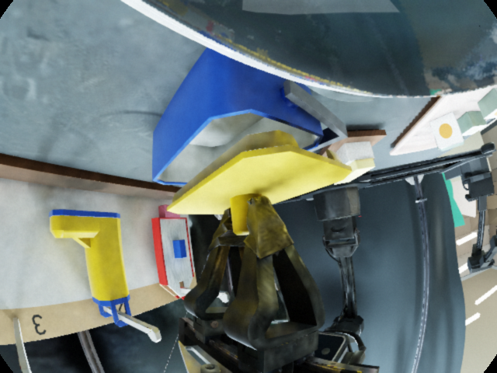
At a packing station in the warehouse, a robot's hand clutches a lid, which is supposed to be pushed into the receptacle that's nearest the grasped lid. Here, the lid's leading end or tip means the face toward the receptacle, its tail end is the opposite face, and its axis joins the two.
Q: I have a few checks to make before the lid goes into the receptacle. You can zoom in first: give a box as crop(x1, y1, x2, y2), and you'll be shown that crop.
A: crop(70, 0, 380, 310)
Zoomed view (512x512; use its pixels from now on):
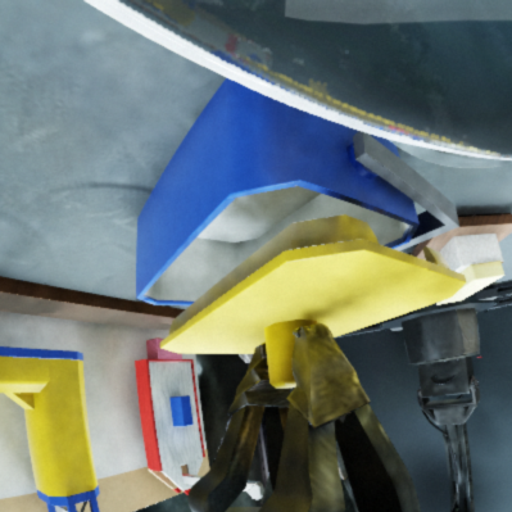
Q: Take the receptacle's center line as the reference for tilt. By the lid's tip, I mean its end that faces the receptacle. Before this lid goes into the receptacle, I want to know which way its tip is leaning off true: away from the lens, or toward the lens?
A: Away from the lens
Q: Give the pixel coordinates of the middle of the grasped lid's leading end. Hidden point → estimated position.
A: (288, 294)
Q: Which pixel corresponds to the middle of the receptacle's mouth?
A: (256, 271)
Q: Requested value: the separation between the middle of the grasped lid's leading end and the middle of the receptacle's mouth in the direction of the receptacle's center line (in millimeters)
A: 11
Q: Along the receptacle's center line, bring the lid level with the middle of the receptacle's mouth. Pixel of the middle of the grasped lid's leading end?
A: (284, 267)
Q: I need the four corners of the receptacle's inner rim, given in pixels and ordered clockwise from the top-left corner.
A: (260, 176), (427, 232), (254, 306), (137, 303)
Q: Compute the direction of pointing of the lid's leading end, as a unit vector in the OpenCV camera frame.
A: [-0.12, -0.96, 0.27]
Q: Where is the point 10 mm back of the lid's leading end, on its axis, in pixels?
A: (290, 318)
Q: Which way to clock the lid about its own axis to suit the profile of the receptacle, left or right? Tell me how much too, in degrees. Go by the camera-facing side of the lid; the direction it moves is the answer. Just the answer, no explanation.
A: 0.6° right
